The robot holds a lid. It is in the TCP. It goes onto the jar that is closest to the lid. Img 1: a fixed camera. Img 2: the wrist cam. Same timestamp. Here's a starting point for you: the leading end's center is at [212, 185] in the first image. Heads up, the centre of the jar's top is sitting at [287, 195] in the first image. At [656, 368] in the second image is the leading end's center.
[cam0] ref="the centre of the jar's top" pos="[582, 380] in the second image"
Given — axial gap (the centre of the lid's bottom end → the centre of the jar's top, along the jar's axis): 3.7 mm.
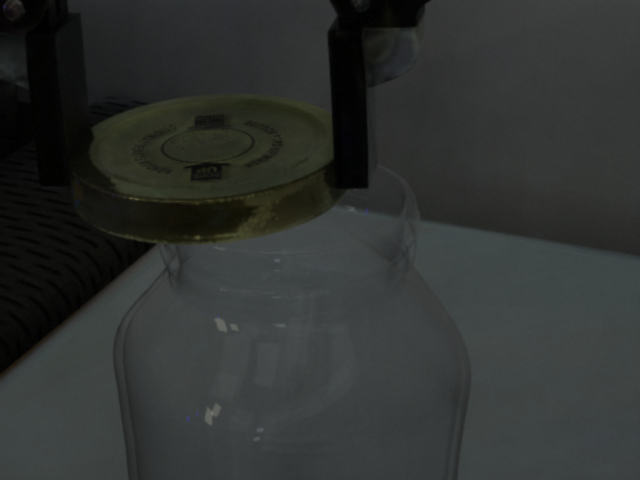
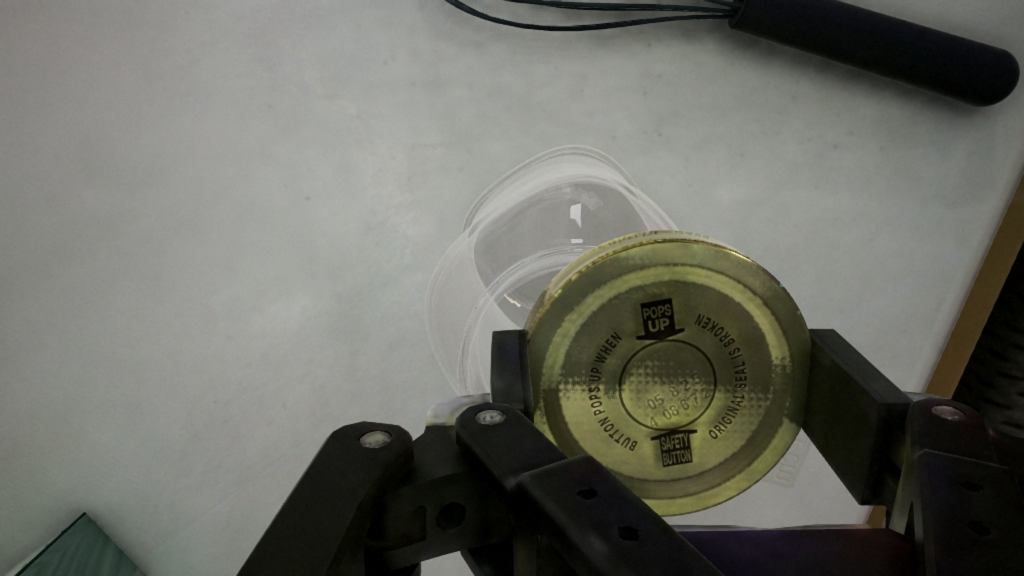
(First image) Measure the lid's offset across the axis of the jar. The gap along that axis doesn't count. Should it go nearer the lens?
No
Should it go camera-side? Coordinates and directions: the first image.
No.
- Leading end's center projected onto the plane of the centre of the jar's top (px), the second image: [654, 362]
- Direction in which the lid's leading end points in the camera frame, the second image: [-0.02, -0.26, 0.97]
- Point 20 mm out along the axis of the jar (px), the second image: [588, 415]
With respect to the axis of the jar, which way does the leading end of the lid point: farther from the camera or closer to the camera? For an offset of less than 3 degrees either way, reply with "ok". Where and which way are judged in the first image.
ok
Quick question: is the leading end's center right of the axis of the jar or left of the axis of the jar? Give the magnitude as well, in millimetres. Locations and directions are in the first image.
Left, 17.4 mm
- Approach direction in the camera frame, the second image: [0.04, -0.26, 0.97]
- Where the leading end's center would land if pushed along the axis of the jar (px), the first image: [213, 199]
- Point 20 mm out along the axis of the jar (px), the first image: [286, 116]
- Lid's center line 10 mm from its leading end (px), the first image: [209, 145]
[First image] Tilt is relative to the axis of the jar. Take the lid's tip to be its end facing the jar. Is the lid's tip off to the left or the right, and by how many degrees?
The right, 3.2°
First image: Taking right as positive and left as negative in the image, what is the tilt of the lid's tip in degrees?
3.2°
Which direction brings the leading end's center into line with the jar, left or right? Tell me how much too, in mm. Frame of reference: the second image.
Left, 17.4 mm
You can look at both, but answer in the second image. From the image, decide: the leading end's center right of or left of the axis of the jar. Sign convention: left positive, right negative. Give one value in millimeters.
-17.4
